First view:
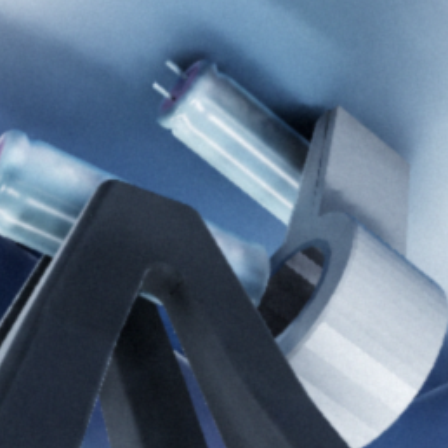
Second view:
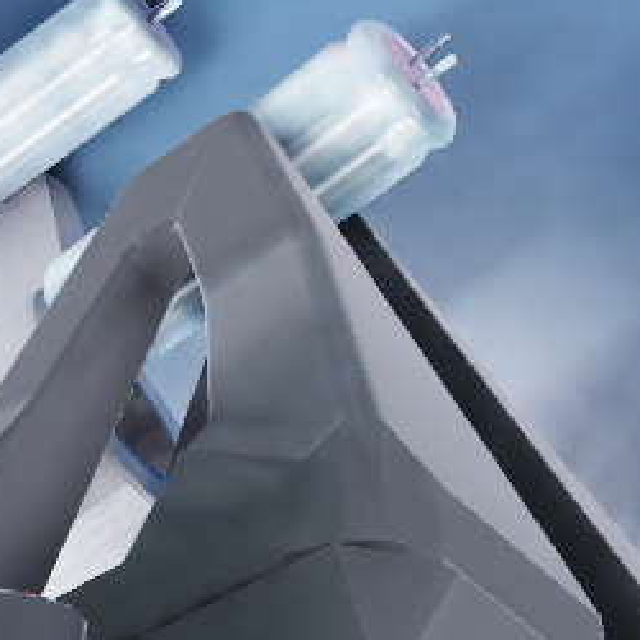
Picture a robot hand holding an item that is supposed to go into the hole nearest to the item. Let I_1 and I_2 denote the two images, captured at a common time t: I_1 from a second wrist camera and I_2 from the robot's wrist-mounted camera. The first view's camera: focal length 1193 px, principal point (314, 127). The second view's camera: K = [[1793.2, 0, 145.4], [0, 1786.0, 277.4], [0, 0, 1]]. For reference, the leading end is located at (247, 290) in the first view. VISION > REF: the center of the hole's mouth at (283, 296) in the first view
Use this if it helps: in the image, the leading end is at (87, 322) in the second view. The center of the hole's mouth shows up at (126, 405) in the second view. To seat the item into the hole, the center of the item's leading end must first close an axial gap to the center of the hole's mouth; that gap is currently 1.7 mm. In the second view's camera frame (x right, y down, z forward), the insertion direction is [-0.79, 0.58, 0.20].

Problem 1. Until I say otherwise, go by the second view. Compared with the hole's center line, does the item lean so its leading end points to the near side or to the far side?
Far side

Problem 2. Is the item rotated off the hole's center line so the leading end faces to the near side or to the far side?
Far side

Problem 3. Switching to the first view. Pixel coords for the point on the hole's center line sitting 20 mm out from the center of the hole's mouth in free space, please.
(170, 212)

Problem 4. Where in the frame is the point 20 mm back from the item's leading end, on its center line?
(124, 235)

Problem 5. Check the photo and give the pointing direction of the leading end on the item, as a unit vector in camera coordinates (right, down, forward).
[0.82, 0.43, 0.37]

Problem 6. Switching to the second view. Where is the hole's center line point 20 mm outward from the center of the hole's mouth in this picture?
(290, 287)

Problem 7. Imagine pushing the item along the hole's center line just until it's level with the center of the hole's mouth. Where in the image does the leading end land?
(73, 332)

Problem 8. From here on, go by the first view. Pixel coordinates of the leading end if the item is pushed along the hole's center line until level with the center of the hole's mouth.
(256, 297)
